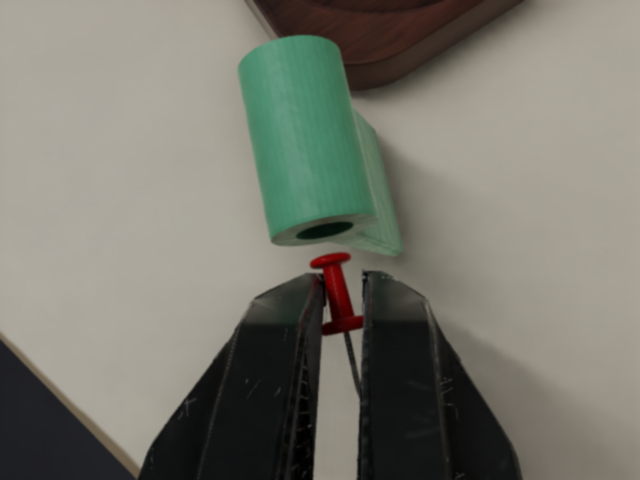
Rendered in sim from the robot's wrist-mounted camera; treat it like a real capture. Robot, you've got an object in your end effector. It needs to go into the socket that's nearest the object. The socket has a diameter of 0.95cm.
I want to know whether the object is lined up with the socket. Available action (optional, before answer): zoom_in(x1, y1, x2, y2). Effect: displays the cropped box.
zoom_in(220, 180, 520, 480)
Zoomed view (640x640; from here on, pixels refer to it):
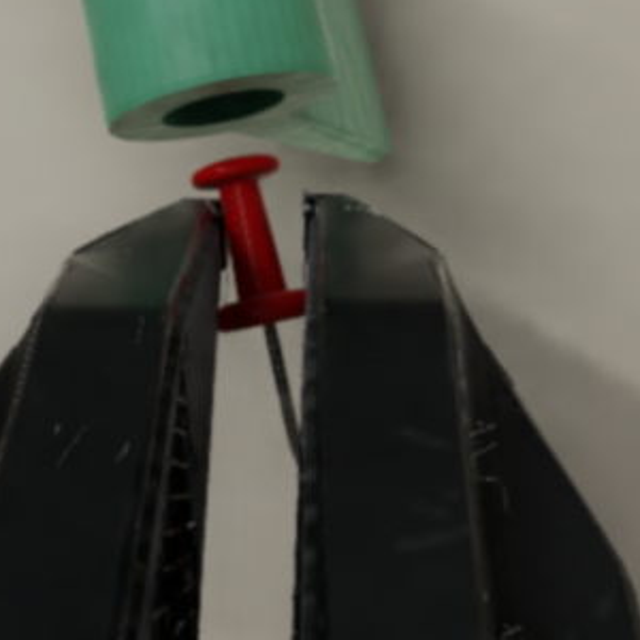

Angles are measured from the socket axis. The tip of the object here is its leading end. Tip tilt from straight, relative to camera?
4° toward the camera.

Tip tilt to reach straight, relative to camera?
4° away from the camera.

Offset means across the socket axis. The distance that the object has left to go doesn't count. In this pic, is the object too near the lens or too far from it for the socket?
Too far

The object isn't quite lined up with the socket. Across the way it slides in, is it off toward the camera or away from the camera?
away
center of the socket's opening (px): [223, 108]
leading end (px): [232, 158]
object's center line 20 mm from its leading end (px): [290, 420]
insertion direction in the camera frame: [-0.20, -0.96, 0.21]
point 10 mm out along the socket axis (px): [251, 238]
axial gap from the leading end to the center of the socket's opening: 3.4 mm
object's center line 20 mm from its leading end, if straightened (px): [288, 421]
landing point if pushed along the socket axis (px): [223, 115]
